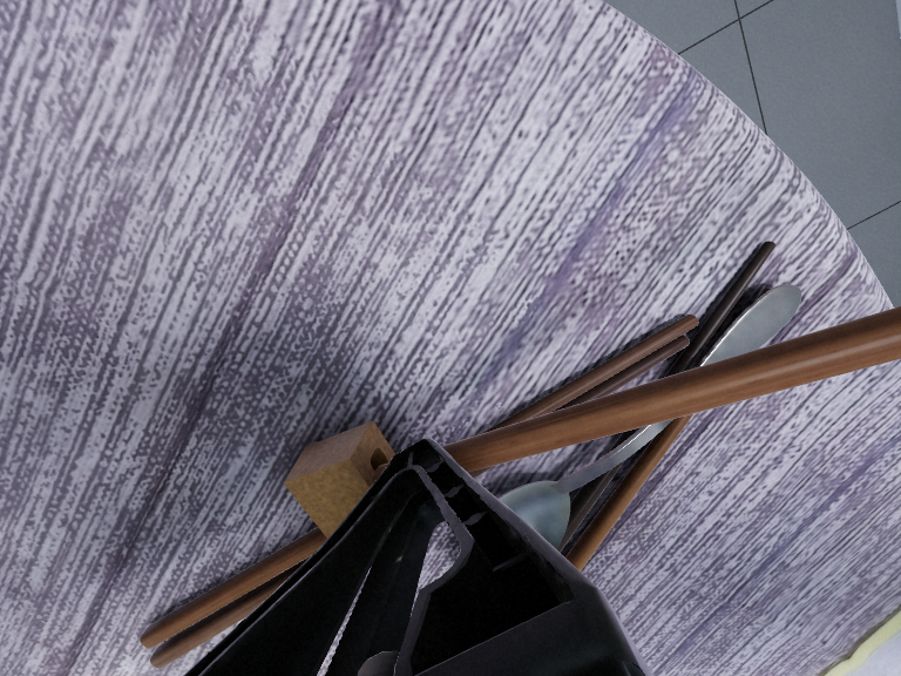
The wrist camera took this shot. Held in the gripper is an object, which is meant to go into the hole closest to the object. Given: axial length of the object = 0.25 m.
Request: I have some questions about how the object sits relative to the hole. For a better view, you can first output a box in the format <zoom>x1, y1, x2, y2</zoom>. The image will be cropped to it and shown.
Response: <zoom>310, 420, 460, 570</zoom>
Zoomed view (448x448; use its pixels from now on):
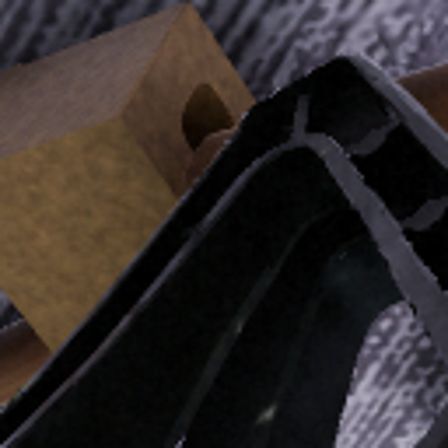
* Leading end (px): [209, 178]
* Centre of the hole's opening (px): [209, 127]
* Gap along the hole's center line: 3.5 mm
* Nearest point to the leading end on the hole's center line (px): [235, 118]
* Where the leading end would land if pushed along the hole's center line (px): [182, 187]
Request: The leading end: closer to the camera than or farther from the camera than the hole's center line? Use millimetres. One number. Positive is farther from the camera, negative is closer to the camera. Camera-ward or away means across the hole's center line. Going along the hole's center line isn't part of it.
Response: -7.0
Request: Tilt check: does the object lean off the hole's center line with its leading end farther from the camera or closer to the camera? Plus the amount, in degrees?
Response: Farther, 7 deg
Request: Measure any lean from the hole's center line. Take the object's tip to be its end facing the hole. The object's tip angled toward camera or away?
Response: away
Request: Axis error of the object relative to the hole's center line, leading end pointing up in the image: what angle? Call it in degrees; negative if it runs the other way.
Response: 1
